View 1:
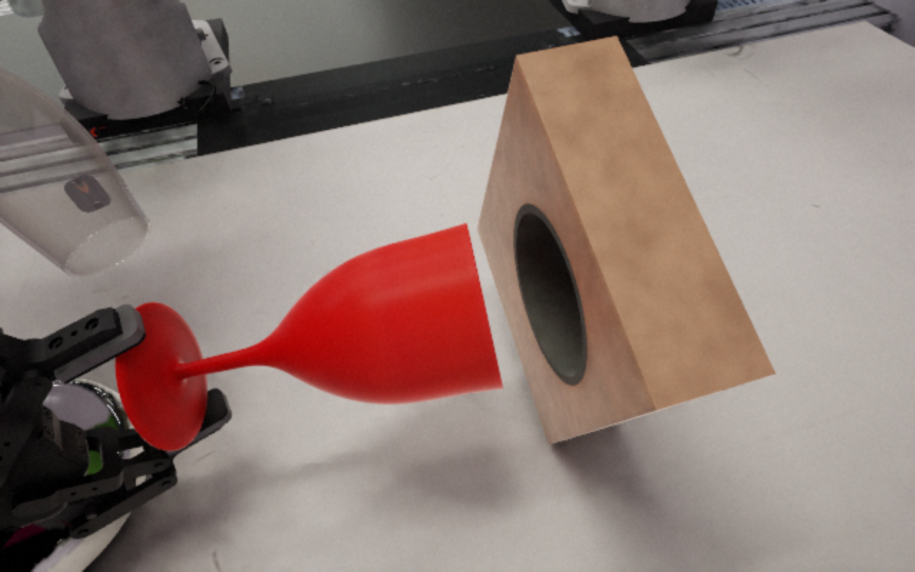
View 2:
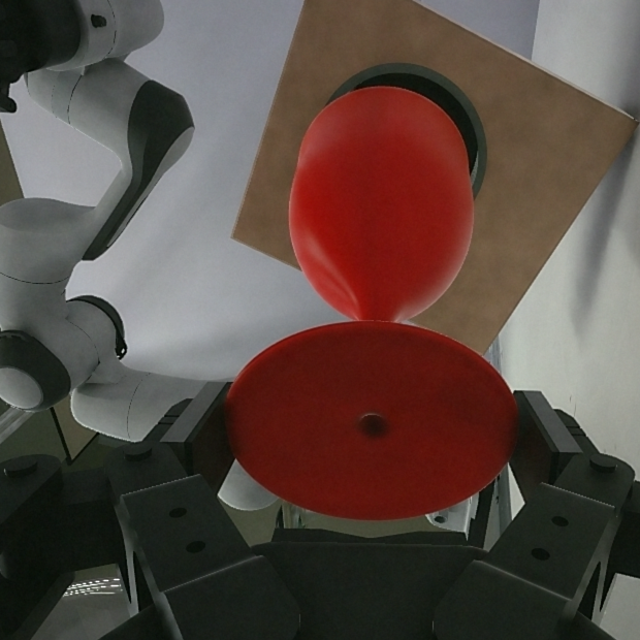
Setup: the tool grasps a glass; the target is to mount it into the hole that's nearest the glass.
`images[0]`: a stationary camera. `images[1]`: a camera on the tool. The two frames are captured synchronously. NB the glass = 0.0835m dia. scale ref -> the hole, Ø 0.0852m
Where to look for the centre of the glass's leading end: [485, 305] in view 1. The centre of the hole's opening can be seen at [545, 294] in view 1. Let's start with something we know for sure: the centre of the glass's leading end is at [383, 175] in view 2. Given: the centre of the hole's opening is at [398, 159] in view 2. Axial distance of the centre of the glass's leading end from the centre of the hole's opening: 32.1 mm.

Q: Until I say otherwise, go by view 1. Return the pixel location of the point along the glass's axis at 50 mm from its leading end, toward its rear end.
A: [387, 326]
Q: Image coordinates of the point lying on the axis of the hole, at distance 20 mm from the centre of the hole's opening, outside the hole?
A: [508, 304]
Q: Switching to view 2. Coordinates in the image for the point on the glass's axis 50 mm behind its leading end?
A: [381, 223]
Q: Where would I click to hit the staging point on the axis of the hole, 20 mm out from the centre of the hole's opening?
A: [394, 168]
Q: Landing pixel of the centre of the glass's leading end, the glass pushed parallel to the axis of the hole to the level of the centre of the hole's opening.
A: [391, 159]
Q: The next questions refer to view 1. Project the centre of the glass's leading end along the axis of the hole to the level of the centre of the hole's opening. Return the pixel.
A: [545, 289]
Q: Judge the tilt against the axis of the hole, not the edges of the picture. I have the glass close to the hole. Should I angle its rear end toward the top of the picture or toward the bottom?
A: Bottom
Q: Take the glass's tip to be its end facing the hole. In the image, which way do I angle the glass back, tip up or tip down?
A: Tip up
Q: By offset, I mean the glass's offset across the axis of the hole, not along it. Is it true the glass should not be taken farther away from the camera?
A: No
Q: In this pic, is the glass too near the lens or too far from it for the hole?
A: Too near
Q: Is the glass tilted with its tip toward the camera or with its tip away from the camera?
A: It's tilted 11° with its tip toward the camera.
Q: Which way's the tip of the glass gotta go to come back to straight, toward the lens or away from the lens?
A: Away
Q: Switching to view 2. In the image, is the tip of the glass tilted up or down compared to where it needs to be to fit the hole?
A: up
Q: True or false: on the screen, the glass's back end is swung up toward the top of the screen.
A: False
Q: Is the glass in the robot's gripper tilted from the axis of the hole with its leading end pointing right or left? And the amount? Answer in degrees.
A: left, 7°
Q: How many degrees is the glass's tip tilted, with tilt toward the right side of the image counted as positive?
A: -7°
